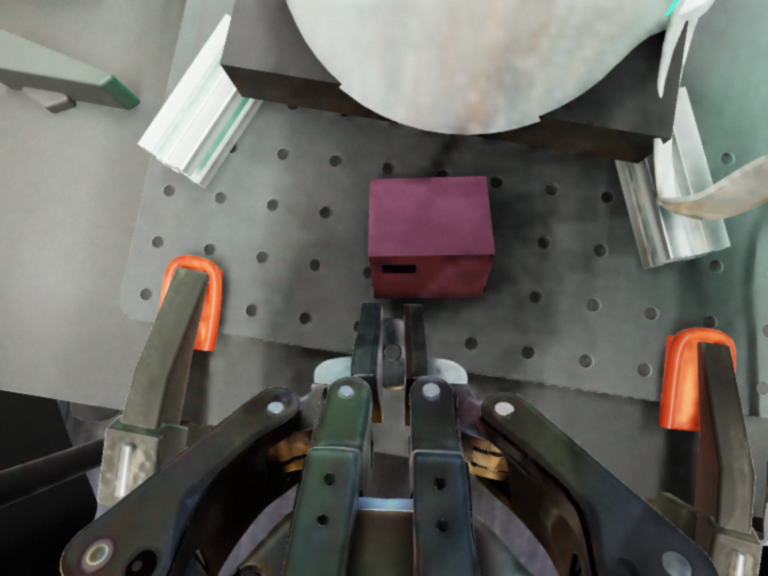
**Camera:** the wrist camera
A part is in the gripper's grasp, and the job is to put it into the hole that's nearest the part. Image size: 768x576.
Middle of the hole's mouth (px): (398, 269)
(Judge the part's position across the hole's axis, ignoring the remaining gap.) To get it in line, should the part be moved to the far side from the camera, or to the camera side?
To the camera side, 3.1 mm.
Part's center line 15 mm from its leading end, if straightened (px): (392, 357)
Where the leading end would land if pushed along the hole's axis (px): (392, 273)
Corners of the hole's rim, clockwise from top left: (381, 265), (416, 264), (416, 273), (382, 273)
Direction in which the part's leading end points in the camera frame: [0.00, -0.94, 0.33]
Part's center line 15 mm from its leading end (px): (392, 359)
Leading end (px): (392, 319)
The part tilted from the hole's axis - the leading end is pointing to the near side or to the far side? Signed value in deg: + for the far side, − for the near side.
-8
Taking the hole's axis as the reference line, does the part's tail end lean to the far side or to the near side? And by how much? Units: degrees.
Far side, 8 degrees
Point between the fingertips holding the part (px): (392, 324)
